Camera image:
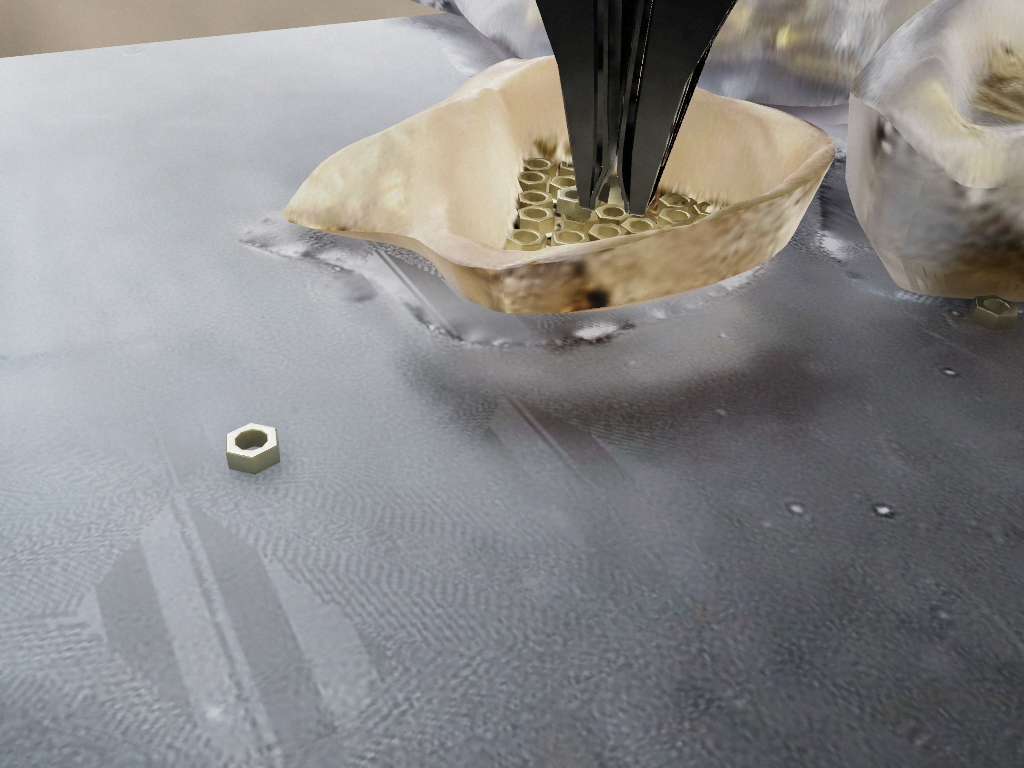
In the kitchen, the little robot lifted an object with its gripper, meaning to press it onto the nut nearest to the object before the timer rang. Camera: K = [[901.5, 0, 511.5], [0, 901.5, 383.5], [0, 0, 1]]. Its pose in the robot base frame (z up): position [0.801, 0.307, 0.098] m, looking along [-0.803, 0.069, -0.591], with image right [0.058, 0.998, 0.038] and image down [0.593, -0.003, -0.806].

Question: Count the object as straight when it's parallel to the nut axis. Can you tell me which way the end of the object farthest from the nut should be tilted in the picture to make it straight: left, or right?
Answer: Left
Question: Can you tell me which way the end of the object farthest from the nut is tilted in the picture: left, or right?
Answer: Right
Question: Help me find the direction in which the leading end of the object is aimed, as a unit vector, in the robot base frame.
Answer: [0.05, -0.06, -1.00]
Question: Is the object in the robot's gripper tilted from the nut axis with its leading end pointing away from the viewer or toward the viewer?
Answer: Toward
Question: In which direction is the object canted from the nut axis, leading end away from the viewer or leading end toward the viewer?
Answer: Toward
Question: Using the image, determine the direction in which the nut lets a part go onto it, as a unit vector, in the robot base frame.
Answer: [0.00, 0.00, -1.00]
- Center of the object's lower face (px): [612, 197]
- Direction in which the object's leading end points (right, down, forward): [-0.09, 0.83, 0.55]
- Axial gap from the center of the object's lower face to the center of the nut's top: 8.2 mm
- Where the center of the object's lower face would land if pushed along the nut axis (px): [608, 231]
